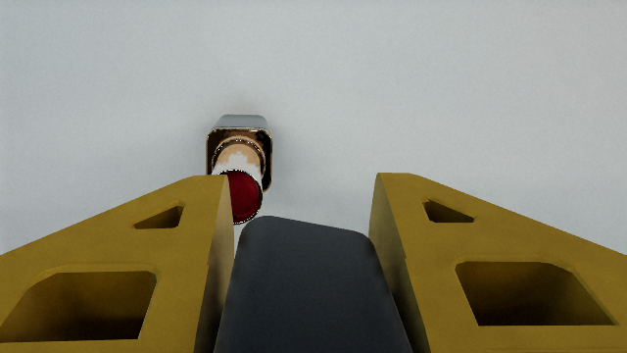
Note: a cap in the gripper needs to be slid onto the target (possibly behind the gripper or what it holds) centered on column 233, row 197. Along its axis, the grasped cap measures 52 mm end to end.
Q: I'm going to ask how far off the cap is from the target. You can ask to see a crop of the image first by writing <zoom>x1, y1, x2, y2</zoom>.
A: <zoom>170, 83, 440, 353</zoom>
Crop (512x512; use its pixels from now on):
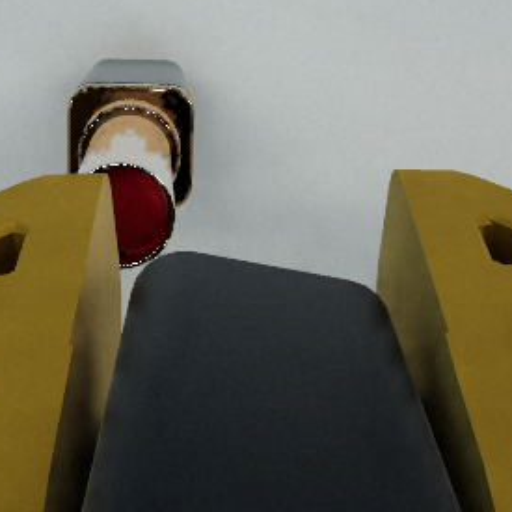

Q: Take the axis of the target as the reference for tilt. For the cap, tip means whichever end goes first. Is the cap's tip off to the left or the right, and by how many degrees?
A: The right, 3.6°

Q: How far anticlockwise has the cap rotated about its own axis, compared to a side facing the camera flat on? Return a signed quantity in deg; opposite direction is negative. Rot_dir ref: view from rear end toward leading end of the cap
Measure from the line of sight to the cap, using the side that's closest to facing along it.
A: -13.4
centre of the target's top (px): (120, 216)

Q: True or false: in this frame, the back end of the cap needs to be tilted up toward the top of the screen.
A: True

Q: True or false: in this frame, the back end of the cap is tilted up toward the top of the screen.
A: False
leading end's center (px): (246, 385)

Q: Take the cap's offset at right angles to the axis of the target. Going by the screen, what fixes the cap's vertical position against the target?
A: Bring it higher

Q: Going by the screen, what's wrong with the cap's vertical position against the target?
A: It's low
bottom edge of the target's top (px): (121, 270)
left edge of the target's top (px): (63, 217)
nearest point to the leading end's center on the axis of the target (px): (102, 332)
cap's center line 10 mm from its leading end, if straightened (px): (262, 460)
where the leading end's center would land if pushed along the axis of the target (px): (216, 254)
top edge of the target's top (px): (118, 161)
